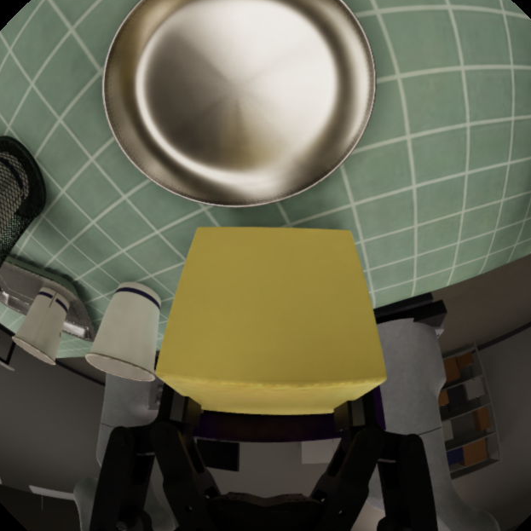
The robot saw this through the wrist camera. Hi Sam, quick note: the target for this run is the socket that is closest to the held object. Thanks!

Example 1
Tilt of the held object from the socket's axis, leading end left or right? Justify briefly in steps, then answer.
Leading end at (268, 358)
50 mm back along its center line: (271, 316)
If it were straight, that would be at (279, 318)
The difference has a component of 8.2 px left
At about 2.42 px/mm, that's 8.2 / 2.42 = 3.4 mm
Its back end leans asin(3.4 / 50) = 4° that way, so its leading end points right
Final answer: right
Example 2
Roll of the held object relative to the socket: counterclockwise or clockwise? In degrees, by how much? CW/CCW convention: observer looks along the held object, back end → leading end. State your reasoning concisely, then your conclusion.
Across its leading end, its midline runs from (208, 354) to (328, 358)
Matched to the socket, that would run from (208, 356) to (328, 356)
So it's rolled about 2° clockwise
Final answer: clockwise, 2 deg
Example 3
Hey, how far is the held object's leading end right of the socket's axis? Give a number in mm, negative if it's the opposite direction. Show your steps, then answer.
Leading end at (268, 358), socket at (262, 362)
Gap along the axis ≈ 9.6 mm
Pushed straight in, it lands at (267, 363)
Its miss has a component of 5.1 px right
Scale that way ≈ 1.61 px/mm
Offset = 5.1 / 1.61 = 3.2 mm
Final answer: 3.2
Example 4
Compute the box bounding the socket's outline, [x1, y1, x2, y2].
[198, 311, 323, 414]
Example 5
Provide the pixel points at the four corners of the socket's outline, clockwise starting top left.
(209, 311), (314, 316), (323, 414), (198, 412)
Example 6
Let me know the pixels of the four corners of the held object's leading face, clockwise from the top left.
(215, 307), (323, 310), (333, 413), (200, 409)
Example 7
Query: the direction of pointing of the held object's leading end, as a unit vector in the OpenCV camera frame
[-0.03, 0.66, 0.75]
